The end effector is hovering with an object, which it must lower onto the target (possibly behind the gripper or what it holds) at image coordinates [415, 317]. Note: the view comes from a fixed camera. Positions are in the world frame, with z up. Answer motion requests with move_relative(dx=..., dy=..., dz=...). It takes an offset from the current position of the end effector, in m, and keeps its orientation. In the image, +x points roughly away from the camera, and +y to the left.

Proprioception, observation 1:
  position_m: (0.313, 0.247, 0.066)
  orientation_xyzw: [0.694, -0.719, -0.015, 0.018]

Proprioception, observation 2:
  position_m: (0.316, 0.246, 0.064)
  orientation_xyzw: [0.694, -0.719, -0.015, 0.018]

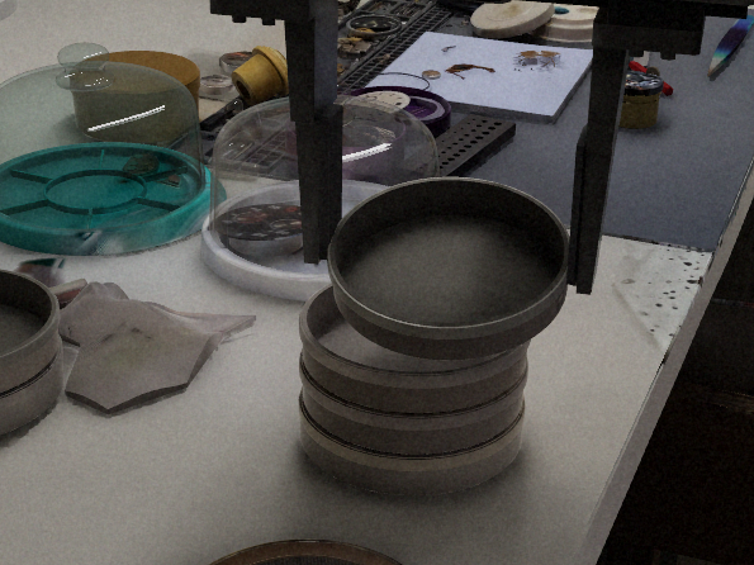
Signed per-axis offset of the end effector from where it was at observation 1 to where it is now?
(0.003, -0.001, -0.002)
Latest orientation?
[0.694, -0.719, -0.015, 0.018]
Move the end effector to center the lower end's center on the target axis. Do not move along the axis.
move_relative(dx=0.008, dy=0.011, dz=0.000)
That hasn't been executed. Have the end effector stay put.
move_relative(dx=0.000, dy=0.000, dz=0.000)
